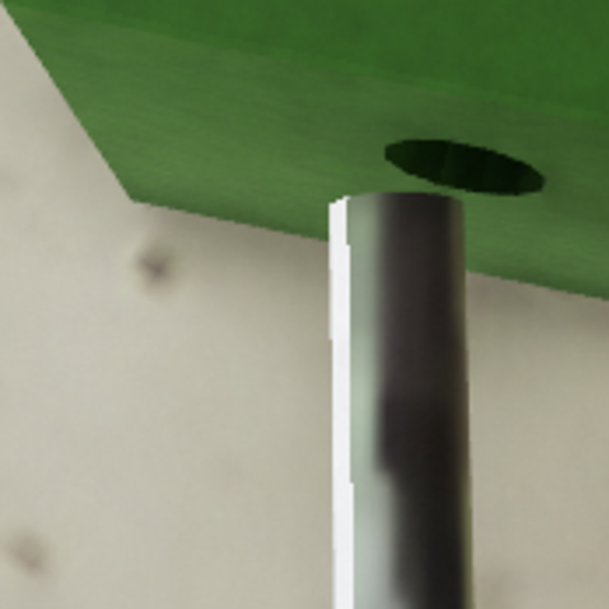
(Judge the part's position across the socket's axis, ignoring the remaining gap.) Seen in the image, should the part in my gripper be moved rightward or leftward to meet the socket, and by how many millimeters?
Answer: Rightward, 4.0 mm
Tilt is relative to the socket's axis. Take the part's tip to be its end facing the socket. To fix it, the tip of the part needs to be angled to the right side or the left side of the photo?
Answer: It needs to be angled to the right side.
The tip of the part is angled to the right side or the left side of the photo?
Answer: It is angled to the left side.
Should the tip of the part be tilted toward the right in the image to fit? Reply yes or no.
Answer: yes
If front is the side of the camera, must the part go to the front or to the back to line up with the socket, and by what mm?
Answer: To the back, 4.4 mm.
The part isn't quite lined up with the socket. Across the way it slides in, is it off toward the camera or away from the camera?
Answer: toward
